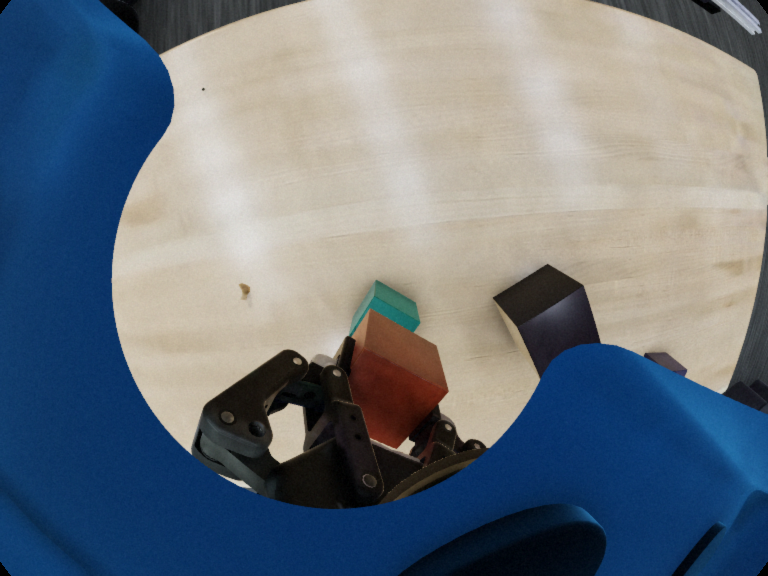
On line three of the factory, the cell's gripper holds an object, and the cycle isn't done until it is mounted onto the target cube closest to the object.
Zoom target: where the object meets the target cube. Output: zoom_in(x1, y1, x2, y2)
zoom_in(250, 220, 470, 440)
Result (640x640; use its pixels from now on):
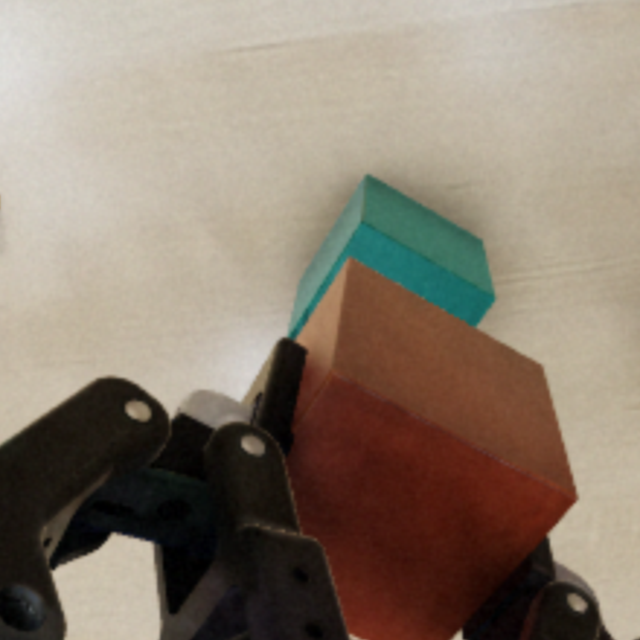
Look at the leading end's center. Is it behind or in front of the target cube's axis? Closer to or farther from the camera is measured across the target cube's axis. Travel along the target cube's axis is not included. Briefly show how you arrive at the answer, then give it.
Leading end at (388, 397), target cube at (389, 322)
Gap along the axis ≈ 58.9 mm
Pushed straight on, it lands at (392, 289)
Its miss has a component of 33.3 px toward the viewer
Scale that way ≈ 3.21 px/mm
Offset = 33.3 / 3.21 = 10.4 mm
Answer: In front
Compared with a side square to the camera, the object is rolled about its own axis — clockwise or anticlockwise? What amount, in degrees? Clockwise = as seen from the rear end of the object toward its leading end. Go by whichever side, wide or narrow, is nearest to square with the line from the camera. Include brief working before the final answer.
Across its leading end, its midline runs from (291, 345) to (481, 446)
Square to the camera, that would run from (277, 392) to (500, 401)
So it's rolled about 29° clockwise
Answer: Clockwise, 29°
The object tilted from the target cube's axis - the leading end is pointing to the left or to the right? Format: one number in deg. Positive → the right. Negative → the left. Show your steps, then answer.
Leading end at (388, 397)
30 mm back along its center line: (385, 475)
If it were straight, that would be at (386, 475)
The difference has a component of 1.0 px to the left
At about 5.13 px/mm, that's 1.0 / 5.13 = 0.2 mm
Its rear end leans asin(0.2 / 30) = 0° that way
Answer: 0
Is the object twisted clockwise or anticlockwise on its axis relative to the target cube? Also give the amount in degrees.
0°
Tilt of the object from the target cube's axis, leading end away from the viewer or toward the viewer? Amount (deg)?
0°
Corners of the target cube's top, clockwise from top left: (362, 220), (499, 299), (414, 414), (283, 344)
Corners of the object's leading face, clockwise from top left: (349, 254), (544, 364), (423, 519), (239, 426)
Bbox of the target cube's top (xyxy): [283, 220, 499, 414]
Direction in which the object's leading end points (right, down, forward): [0.02, -0.32, 0.95]
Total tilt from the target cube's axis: 1°
